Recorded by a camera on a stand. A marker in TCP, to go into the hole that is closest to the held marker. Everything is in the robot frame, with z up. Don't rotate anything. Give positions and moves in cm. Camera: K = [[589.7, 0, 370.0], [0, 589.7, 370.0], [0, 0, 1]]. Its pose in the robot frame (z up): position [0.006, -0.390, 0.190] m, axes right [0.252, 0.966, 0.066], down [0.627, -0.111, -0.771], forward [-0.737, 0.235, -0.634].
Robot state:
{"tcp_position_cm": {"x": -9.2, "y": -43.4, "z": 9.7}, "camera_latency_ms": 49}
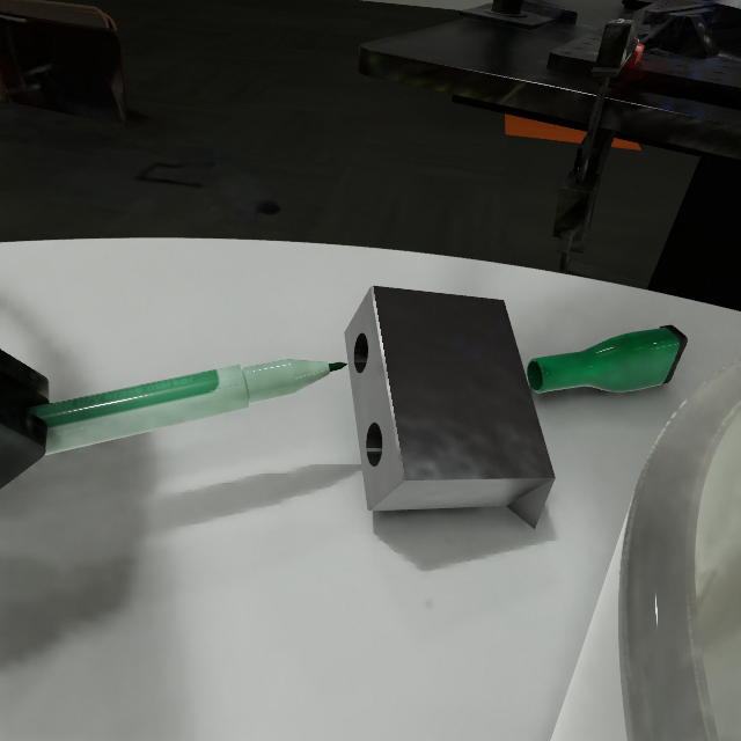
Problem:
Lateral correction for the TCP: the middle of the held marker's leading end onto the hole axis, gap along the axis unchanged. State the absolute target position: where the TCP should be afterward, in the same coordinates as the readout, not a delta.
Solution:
{"x": -9.7, "y": -43.4, "z": 9.7}
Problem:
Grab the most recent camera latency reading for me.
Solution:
49 ms
